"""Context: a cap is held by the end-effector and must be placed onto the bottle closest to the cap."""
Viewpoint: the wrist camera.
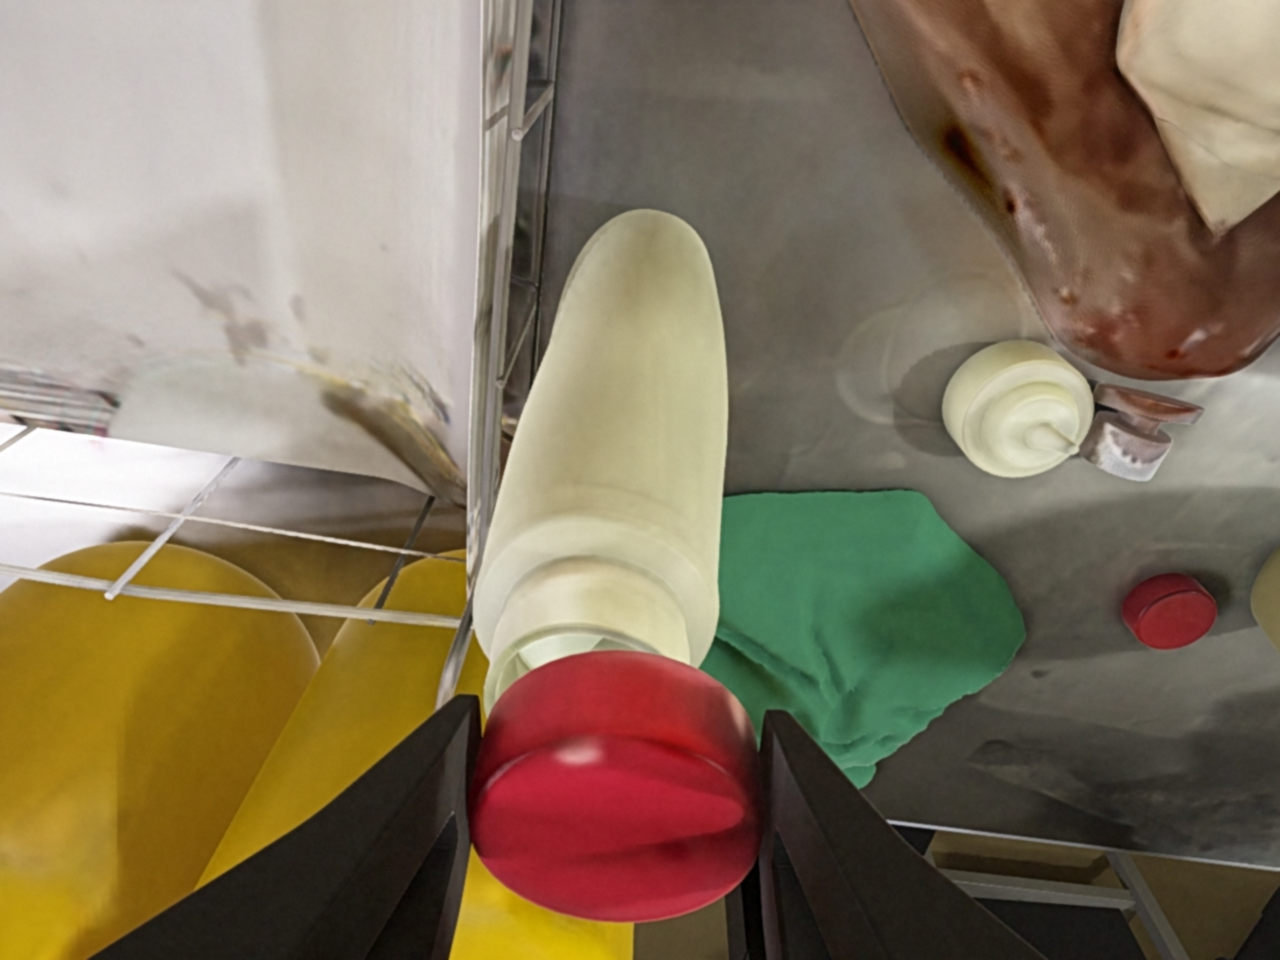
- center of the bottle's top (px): x=584, y=705
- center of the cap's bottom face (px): x=620, y=752
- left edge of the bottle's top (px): x=481, y=696
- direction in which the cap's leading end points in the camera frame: [0.03, -0.50, 0.87]
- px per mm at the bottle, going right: 6.2
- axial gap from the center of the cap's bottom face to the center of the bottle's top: 15 mm
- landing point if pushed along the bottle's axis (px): x=624, y=678
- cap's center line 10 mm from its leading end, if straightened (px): x=616, y=813
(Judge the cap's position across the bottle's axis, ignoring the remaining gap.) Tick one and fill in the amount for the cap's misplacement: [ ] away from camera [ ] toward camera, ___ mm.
Toward camera, 6 mm
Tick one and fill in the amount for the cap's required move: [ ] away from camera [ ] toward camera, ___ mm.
Away from camera, 6 mm
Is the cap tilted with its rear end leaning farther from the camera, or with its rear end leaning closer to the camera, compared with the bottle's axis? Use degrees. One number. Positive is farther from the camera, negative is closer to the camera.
1
